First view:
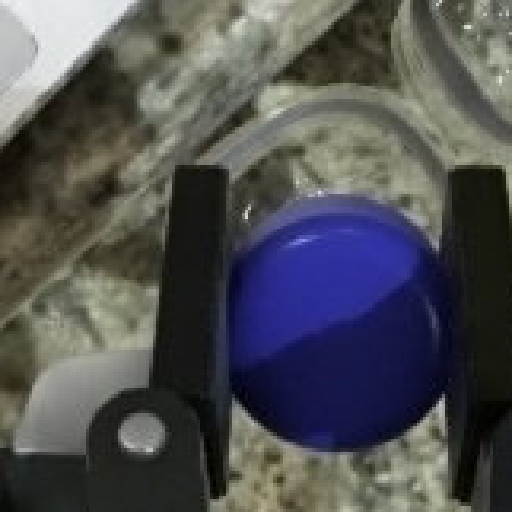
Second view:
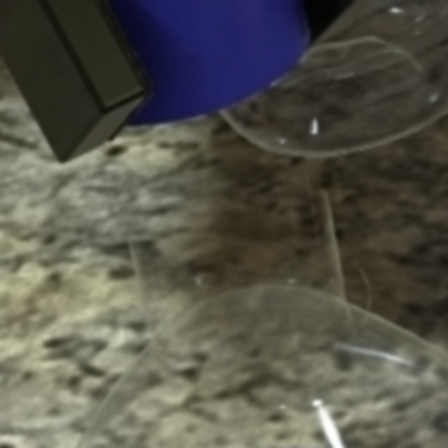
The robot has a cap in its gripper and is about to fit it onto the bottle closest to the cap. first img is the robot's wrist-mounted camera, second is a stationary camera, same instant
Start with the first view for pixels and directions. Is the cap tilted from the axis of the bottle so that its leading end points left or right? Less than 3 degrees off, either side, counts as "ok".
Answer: ok
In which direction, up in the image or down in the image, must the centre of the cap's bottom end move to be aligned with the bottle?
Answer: up
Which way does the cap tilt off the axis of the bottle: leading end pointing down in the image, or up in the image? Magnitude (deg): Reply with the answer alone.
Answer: 8 degrees up
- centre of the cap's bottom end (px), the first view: (336, 306)
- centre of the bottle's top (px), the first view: (336, 267)
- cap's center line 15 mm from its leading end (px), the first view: (337, 332)
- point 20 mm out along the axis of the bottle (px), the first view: (338, 276)
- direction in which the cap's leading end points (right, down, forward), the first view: [0.02, -0.18, 0.98]
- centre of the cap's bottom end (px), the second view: (184, 64)
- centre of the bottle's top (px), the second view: (228, 220)
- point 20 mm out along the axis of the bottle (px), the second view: (202, 87)
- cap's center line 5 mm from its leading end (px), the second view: (174, 27)
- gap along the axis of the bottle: 21 mm
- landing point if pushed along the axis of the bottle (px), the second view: (212, 206)
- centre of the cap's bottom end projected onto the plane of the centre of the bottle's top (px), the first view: (334, 294)
